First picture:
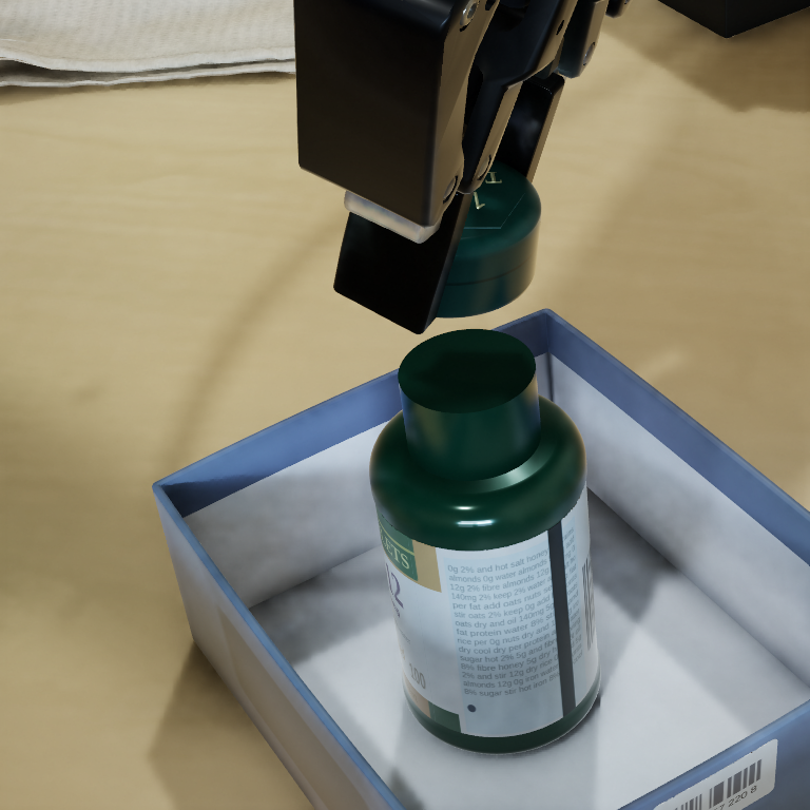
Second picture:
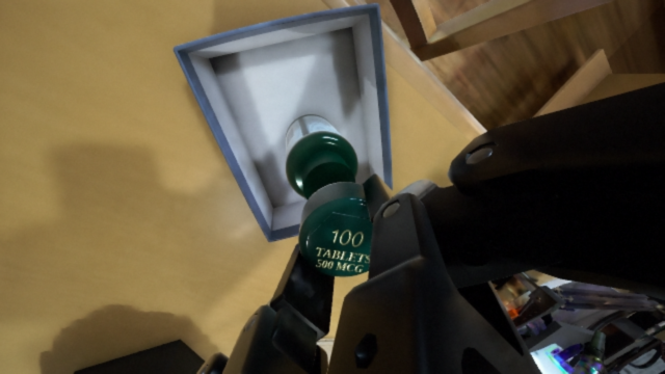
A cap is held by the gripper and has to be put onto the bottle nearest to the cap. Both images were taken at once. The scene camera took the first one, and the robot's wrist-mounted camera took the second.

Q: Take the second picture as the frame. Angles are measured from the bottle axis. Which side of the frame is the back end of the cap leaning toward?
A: Left

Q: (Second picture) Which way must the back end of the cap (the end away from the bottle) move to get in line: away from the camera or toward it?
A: Away from the camera

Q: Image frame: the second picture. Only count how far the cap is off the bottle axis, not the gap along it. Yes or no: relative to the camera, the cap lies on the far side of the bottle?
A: Yes

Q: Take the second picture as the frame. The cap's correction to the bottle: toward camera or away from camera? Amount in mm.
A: Toward camera, 4 mm.
